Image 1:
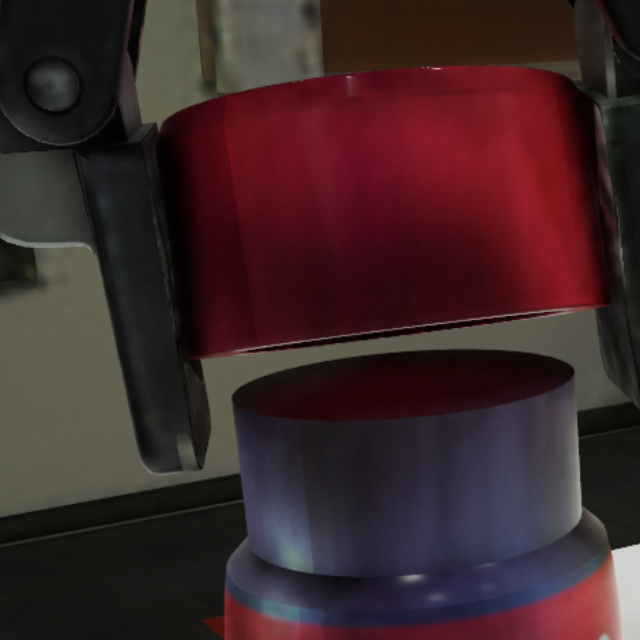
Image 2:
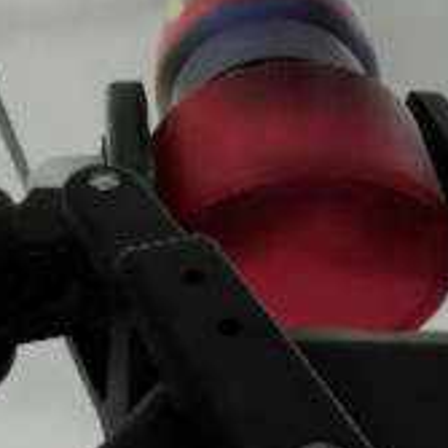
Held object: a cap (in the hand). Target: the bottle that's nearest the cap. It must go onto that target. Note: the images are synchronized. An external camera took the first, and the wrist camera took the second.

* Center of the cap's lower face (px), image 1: (403, 332)
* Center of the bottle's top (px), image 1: (405, 381)
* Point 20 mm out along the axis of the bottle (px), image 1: (392, 217)
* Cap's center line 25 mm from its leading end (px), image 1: (374, 126)
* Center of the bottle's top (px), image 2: (276, 153)
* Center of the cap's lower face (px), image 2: (279, 169)
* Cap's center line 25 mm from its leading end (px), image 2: (297, 276)
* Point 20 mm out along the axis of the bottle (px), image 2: (287, 215)
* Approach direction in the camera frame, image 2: [0.05, -0.43, 0.90]
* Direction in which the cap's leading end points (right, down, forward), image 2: [0.01, -0.59, 0.80]
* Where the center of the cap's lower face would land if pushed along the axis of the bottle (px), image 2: (276, 152)
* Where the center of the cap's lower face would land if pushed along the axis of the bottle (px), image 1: (407, 381)
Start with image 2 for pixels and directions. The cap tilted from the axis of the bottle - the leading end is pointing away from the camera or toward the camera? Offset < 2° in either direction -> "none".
Toward
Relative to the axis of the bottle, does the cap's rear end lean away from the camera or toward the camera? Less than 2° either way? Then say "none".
Away
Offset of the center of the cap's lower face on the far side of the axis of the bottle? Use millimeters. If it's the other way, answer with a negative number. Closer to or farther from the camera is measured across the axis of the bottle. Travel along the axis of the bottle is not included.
0
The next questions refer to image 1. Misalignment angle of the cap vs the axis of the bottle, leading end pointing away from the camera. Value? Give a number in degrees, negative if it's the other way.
-10.5
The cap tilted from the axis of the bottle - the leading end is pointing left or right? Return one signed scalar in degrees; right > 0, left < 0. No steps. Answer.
3.1
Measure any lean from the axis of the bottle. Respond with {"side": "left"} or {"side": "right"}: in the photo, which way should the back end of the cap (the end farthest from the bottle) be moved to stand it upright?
{"side": "right"}
